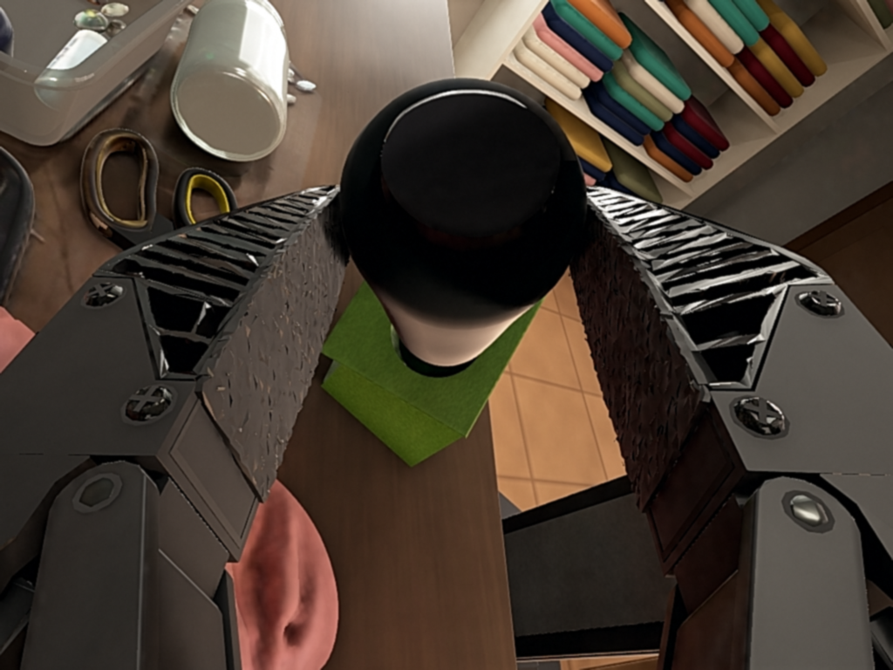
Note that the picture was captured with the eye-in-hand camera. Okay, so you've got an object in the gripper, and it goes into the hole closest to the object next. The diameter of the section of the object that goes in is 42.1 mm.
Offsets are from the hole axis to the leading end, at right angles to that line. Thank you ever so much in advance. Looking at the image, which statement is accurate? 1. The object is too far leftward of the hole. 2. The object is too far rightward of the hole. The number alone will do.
2
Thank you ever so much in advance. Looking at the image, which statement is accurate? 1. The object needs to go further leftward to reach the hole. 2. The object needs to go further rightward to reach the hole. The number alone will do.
1
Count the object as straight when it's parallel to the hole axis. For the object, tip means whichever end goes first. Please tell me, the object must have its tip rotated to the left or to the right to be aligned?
To the right.
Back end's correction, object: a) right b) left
b
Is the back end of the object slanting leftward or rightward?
It slants rightward.
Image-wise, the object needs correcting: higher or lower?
Lower
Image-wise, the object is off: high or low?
High
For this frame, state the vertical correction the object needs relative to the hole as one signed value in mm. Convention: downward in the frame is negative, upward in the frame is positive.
-0.9 mm
